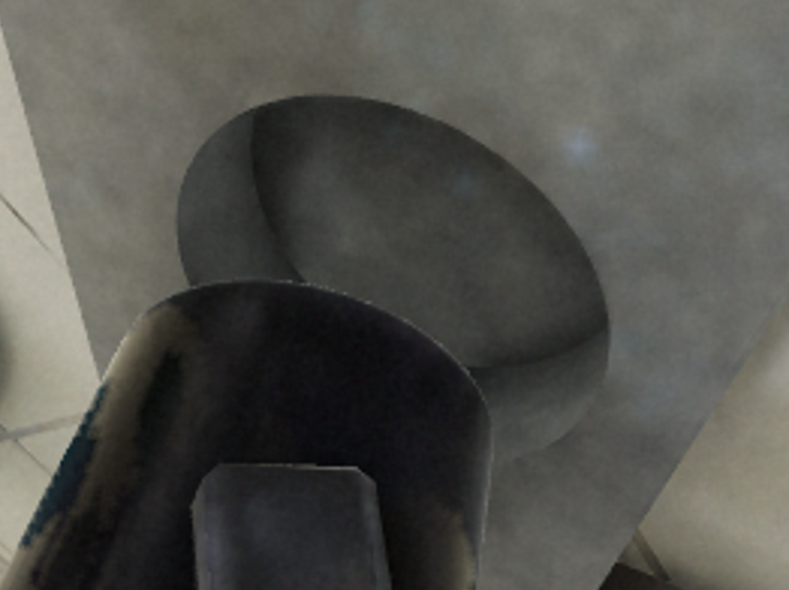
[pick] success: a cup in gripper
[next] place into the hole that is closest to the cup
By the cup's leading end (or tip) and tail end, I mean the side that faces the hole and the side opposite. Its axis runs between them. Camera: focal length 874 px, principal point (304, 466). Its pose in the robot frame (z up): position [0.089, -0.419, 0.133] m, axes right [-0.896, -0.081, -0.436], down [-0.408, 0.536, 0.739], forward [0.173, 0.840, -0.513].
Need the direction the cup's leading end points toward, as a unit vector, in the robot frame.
[0.21, -0.04, -0.98]

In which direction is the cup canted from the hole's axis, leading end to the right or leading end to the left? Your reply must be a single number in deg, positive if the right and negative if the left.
-13

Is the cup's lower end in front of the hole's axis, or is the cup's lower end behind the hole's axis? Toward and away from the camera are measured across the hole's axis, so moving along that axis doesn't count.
Behind

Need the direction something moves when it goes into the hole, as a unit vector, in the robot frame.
[0.00, 0.00, -1.00]

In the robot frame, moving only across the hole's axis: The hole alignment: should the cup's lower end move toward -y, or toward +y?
-y

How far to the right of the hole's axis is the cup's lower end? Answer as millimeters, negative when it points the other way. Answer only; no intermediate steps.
-1.9

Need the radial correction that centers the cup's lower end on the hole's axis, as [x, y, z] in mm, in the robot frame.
[-7.0, -20.8, 0.0]
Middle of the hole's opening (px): (375, 312)
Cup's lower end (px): (306, 404)
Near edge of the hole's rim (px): (481, 142)
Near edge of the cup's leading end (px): (371, 295)
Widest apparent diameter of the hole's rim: 467 px
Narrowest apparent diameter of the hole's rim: 324 px
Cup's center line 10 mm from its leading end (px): (293, 448)
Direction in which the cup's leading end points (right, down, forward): [0.24, -0.83, 0.50]
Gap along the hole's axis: 8.8 mm
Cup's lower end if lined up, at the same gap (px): (354, 346)
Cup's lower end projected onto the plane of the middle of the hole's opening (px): (325, 372)
